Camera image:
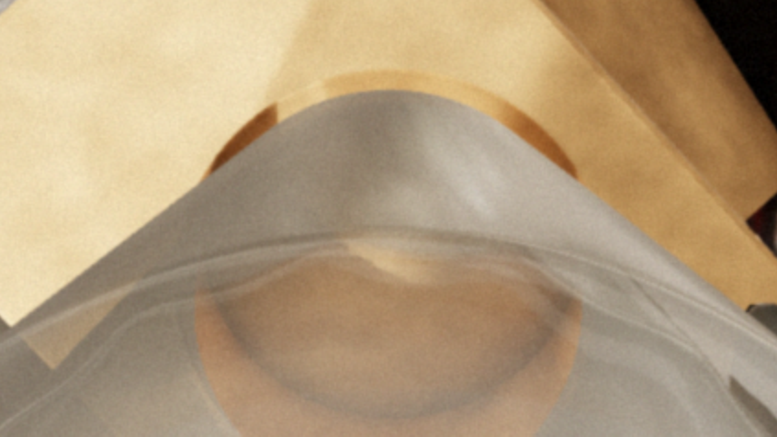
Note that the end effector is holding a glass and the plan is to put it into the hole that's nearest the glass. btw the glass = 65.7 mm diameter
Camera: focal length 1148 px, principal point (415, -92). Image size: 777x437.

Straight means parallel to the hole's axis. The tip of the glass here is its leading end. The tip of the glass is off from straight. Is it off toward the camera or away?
away
